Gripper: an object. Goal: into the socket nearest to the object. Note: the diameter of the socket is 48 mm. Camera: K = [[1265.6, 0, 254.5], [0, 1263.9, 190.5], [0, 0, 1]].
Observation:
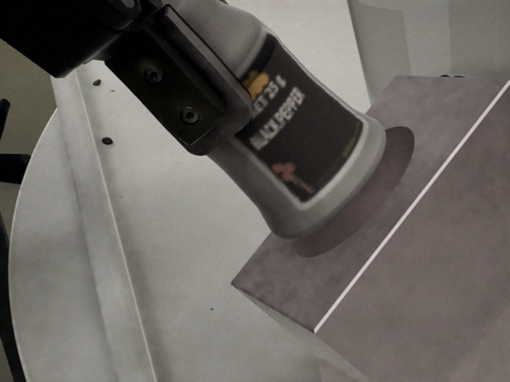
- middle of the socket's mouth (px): [352, 190]
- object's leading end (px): [329, 181]
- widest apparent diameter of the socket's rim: 168 px
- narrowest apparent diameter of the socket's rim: 60 px
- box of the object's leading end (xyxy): [273, 123, 387, 241]
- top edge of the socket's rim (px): [408, 128]
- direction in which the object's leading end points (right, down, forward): [0.69, 0.63, 0.36]
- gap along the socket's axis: 0.55 cm
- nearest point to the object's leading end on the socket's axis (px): [338, 178]
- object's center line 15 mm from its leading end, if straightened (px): [292, 148]
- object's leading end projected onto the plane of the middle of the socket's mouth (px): [342, 193]
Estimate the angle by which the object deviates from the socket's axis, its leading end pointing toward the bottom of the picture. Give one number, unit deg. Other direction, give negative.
2
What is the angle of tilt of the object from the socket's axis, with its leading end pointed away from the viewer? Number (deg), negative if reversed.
3
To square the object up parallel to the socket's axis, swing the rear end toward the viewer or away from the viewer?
away
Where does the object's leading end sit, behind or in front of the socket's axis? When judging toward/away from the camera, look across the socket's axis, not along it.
behind
